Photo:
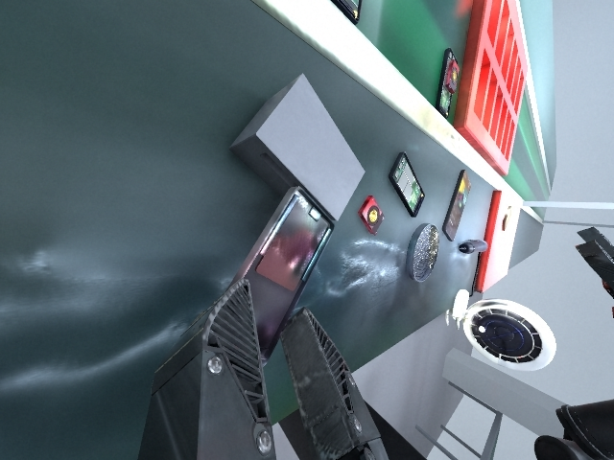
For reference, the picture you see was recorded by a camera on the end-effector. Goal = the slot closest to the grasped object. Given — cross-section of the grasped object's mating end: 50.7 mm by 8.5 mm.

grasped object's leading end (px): (315, 206)
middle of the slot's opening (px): (288, 180)
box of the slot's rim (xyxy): [258, 152, 313, 202]
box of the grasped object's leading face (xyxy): [293, 185, 335, 223]
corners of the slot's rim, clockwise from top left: (258, 154), (265, 152), (313, 202), (305, 202)
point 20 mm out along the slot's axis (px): (274, 201)
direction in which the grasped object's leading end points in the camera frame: [0.47, -0.84, 0.27]
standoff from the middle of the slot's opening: 6.4 mm
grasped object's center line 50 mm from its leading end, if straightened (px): (280, 265)
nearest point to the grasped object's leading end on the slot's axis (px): (283, 187)
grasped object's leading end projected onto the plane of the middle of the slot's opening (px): (320, 199)
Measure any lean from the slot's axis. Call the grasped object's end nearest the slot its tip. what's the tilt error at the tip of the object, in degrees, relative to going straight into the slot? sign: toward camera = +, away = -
-2°
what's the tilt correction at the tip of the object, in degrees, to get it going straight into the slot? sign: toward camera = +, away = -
+2°
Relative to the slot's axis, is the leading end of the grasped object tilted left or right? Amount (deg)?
left, 1°
